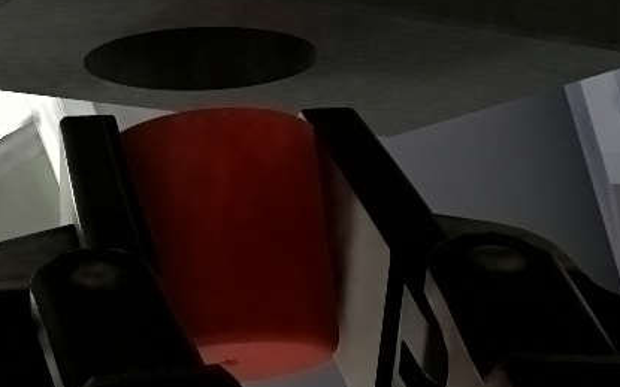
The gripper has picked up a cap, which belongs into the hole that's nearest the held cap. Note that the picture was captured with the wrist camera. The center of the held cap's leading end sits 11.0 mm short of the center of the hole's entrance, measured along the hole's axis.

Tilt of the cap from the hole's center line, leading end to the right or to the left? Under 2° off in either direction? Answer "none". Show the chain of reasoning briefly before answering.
Leading end at (206,148)
20 mm back along its center line: (223,309)
If it were straight, that would be at (209,313)
The difference has a component of 14.3 px to the right
At about 8.69 px/mm, that's 14.3 / 8.69 = 1.6 mm
Its tail end leans asin(1.6 / 20) = 5° that way, so its leading end points to the left
=> Left

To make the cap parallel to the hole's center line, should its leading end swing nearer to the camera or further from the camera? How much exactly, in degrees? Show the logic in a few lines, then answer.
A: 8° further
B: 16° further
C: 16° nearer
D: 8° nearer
If it were straight, the cap would be seen about 78° from end-on
It's seen about 70° from end-on
Its tail end leans 78 - 70 = 8° nearer to the camera, so its leading end points further from the camera
=> D

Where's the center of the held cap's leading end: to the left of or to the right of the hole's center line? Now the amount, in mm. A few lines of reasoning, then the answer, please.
Leading end at (206,148), hole at (199,61)
Gap along the axis ≈ 11.0 mm
Pushed straight in, it lands at (204,61)
Its miss has a component of 4.5 px to the right
Scale that way ≈ 8.29 px/mm
Offset = 4.5 / 8.29 = 0.5 mm
=> 0.5 mm right
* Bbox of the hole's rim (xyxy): [83, 27, 319, 90]
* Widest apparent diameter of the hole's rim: 236 px
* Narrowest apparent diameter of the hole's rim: 64 px
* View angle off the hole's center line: 74°
